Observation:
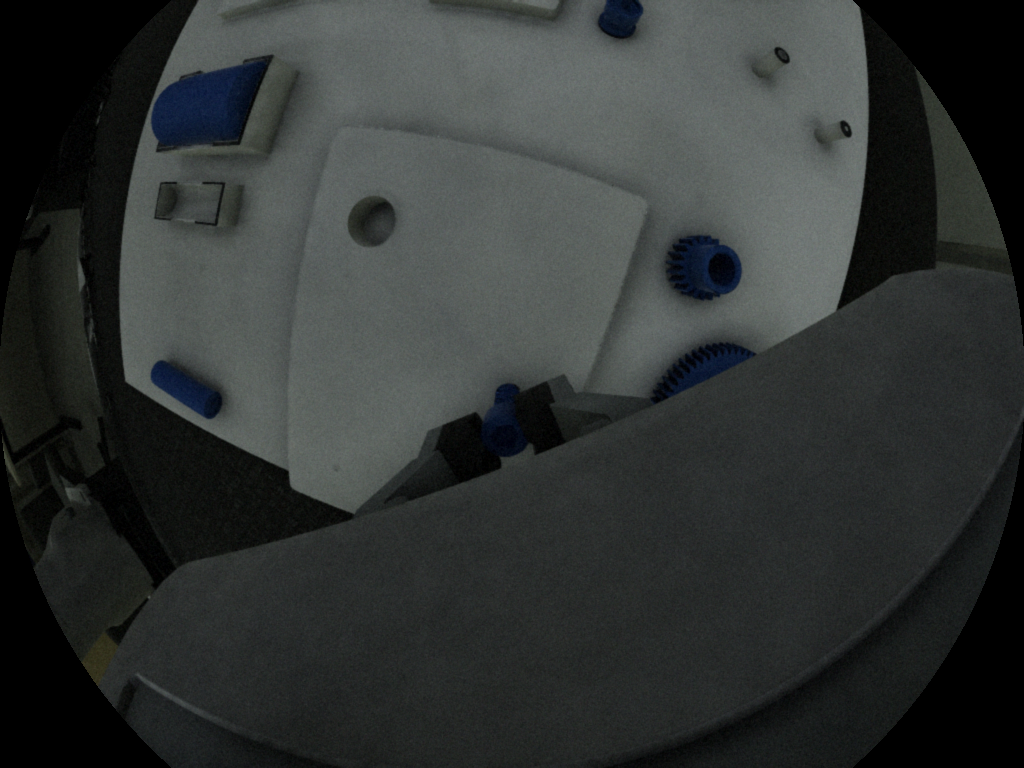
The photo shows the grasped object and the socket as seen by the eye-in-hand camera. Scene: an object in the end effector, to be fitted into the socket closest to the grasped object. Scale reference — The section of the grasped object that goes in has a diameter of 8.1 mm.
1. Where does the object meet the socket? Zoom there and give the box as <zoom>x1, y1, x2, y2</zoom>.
<zoom>460, 350, 560, 450</zoom>
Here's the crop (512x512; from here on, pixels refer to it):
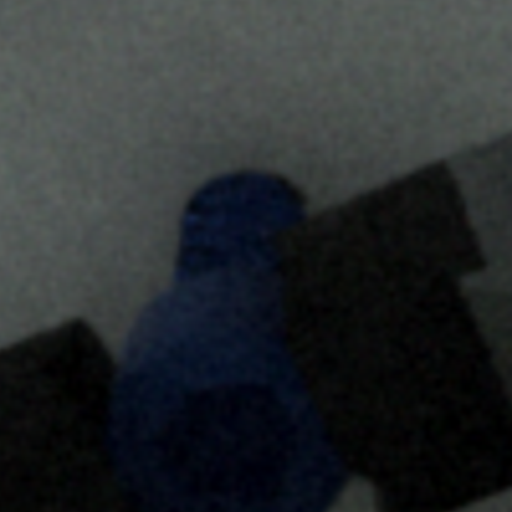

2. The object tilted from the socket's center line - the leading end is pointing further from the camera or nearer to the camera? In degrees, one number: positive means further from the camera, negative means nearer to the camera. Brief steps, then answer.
Leading end at (245, 227)
20 mm back along its center line: (235, 371)
If it were straight, that would be at (232, 364)
The difference has a component of 7.4 px further from the camera
At about 16.64 px/mm, that's 7.4 / 16.64 = 0.4 mm
Its rear end leans asin(0.4 / 20) = 1° that way, so its leading end points nearer to the camera
So: -1

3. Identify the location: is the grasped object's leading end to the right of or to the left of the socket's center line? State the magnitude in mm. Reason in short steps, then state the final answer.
Leading end at (245, 227), socket at (250, 238)
Gap along the axis ≈ 0.3 mm
Pushed straight in, it lands at (246, 225)
Its miss has a component of 5.2 px to the left
Scale that way ≈ 15.58 px/mm
Offset = 5.2 / 15.58 = 0.3 mm
So: Left, 0.3 mm
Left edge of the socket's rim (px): (179, 231)
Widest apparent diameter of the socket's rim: 139 px
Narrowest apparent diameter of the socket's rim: 130 px
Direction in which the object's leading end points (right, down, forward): [0.02, -0.36, 0.93]
